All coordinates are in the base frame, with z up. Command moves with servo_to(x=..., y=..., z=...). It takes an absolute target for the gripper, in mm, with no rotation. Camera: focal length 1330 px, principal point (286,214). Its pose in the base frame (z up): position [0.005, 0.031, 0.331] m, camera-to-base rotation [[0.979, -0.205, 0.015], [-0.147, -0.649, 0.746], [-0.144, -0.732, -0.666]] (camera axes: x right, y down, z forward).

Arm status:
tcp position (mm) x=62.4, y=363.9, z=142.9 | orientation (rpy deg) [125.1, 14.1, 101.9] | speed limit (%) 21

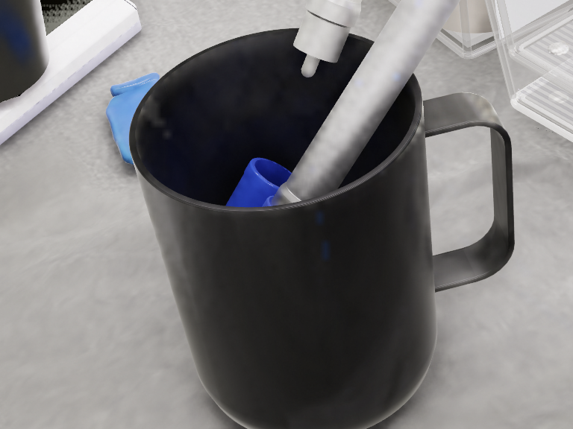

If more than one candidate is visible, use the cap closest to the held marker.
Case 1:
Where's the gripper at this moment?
x=62.4, y=363.9, z=142.9
